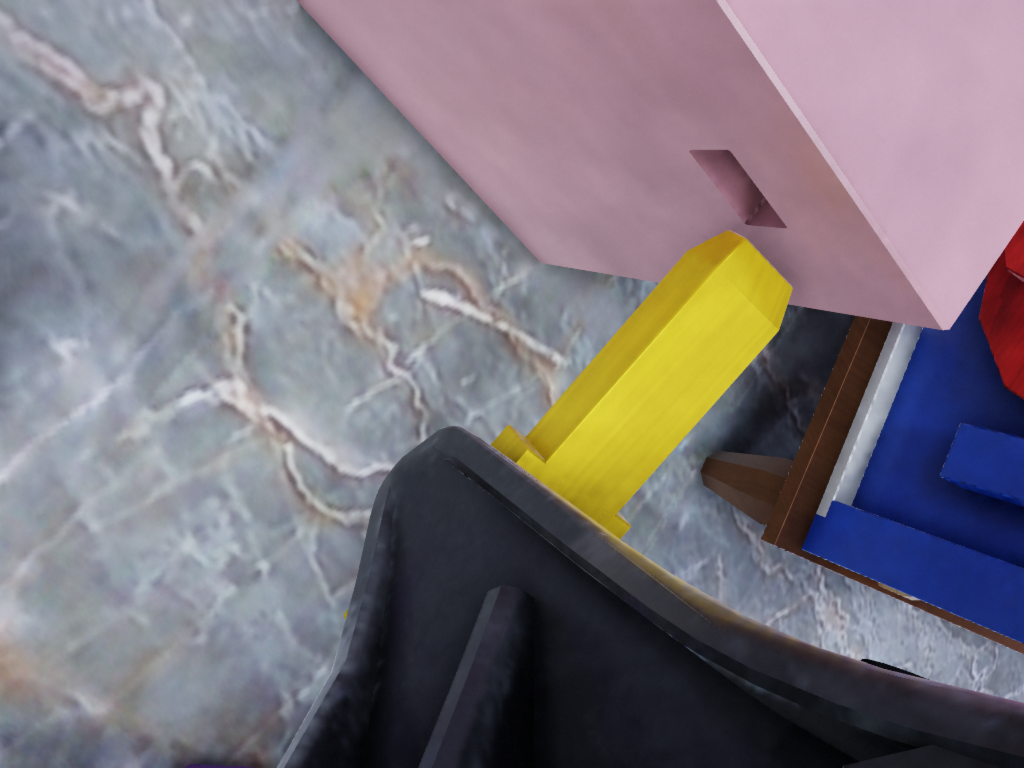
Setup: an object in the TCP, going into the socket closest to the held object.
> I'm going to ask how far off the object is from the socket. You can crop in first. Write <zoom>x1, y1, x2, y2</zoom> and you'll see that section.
<zoom>494, 10, 1024, 540</zoom>
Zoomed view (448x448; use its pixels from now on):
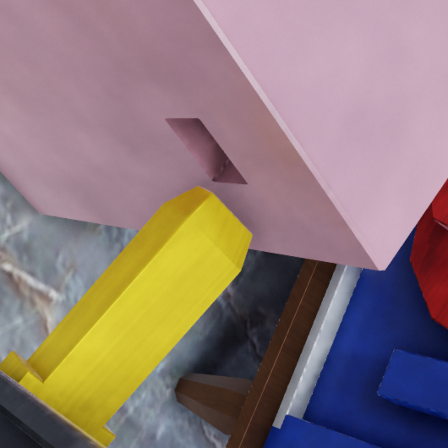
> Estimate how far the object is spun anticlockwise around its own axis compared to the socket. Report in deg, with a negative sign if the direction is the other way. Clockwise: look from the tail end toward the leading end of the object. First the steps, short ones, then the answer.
Across its leading end, its midline runs from [203, 186] to [248, 232]
Matched to the socket, that would run from [203, 186] to [247, 232]
So it's rolled about 0°
Answer: 0
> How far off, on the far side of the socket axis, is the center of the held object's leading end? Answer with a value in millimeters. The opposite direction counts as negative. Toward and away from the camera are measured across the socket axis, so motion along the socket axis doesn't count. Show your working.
Leading end at [226, 210], socket at [206, 151]
Gap along the axis ≈ 6.8 mm
Pushed straight in, it lands at [253, 173]
Its miss has a component of 9.1 px nearer to the camera
Scale that way ≈ 3.18 px/mm
Offset = 9.1 / 3.18 = 2.9 mm
Answer: -2.9
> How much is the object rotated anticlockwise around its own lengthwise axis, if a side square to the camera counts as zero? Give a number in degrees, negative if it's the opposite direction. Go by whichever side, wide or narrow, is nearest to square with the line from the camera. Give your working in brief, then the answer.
Across its leading end, its midline runs from [203, 186] to [248, 232]
Square to the camera, that would run from [196, 184] to [256, 235]
So it's rolled about 36° clockwise
Answer: -36
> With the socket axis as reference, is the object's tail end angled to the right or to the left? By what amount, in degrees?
5° left
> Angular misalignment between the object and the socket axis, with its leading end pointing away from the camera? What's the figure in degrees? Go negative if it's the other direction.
-15
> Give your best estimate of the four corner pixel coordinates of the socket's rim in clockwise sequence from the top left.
[163, 118], [199, 118], [248, 184], [212, 181]
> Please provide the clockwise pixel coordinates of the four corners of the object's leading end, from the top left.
[194, 181], [213, 191], [257, 238], [238, 227]
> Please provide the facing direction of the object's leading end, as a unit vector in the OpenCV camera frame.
[0.65, -0.75, -0.08]
